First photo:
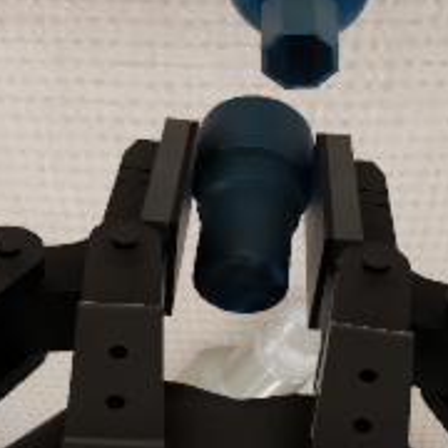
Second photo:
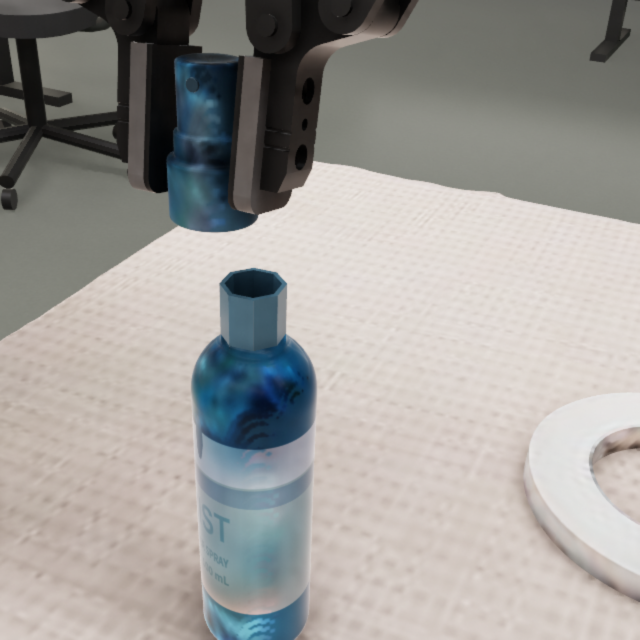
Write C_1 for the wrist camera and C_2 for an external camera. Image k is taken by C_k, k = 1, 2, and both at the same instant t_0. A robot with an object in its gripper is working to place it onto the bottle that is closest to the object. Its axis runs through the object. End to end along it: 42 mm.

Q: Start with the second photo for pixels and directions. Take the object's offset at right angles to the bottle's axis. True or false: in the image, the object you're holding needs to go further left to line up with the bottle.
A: False
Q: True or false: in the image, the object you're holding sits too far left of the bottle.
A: True
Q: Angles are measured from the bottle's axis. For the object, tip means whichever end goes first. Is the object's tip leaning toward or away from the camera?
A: It's leaning toward the camera.
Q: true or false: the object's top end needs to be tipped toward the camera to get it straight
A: true
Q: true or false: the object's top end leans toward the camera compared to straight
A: false
